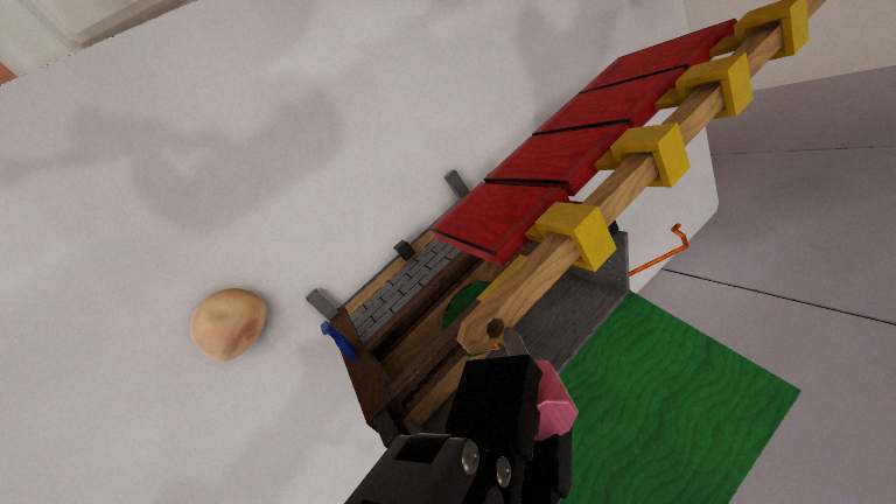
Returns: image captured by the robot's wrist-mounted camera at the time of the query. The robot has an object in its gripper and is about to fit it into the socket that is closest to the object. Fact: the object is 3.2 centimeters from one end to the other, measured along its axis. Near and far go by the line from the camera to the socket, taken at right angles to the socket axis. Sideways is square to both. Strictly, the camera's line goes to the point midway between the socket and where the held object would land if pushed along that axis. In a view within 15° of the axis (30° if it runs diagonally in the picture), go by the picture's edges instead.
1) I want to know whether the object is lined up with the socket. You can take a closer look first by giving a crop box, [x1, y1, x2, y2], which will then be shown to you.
[460, 280, 580, 400]
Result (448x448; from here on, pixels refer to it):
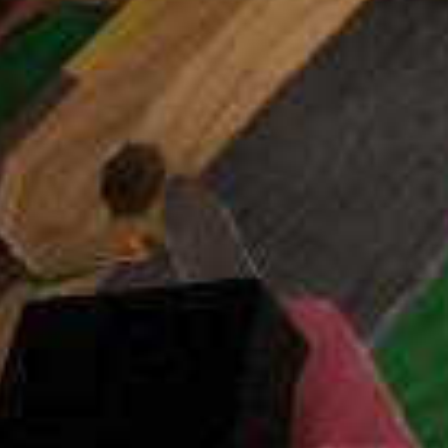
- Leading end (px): (177, 184)
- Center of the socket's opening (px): (133, 179)
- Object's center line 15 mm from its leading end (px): (239, 319)
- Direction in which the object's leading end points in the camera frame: [-0.13, -0.43, 0.89]
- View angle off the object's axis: 42°
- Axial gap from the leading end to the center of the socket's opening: 4.2 mm
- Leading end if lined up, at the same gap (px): (163, 199)
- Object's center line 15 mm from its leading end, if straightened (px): (304, 268)
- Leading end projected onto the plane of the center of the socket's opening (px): (148, 164)
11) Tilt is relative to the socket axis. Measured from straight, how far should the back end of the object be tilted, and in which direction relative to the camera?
6°, away from the camera
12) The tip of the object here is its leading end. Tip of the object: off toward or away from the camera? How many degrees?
Away, 6°
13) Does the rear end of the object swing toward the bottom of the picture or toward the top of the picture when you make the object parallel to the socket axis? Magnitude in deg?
Up, 22°
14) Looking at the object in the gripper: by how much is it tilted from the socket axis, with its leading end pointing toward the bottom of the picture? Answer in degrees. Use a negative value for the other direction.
-22
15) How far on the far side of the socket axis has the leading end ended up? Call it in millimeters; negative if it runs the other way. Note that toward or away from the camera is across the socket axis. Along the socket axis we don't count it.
0.4
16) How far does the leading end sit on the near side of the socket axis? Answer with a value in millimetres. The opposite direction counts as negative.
-0.4
